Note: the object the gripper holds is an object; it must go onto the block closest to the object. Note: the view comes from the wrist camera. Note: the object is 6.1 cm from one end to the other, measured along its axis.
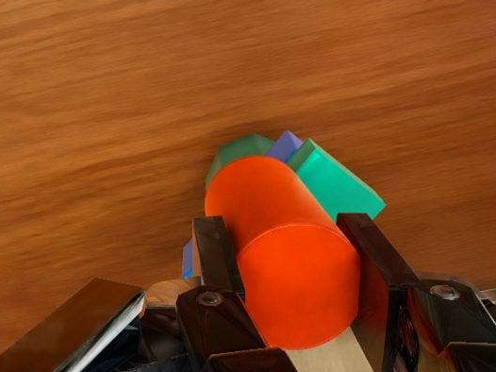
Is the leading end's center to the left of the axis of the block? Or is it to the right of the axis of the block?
left
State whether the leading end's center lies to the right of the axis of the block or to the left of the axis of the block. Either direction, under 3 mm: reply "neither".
left
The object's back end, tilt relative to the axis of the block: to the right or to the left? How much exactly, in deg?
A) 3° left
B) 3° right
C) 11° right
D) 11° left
B
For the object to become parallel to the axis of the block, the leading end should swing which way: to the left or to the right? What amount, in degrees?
3° right
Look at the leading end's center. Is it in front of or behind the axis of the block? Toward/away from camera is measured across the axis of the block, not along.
in front
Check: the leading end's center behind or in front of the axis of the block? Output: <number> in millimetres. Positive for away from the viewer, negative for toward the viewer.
-19.5
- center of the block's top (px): (285, 250)
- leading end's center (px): (254, 203)
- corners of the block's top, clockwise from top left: (315, 148), (387, 204), (257, 345), (188, 293)
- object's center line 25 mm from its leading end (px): (268, 232)
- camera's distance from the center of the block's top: 22.2 cm
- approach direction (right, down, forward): [0.05, -0.24, 0.97]
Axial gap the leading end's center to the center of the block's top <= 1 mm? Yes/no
no
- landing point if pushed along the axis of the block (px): (252, 197)
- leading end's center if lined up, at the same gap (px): (288, 257)
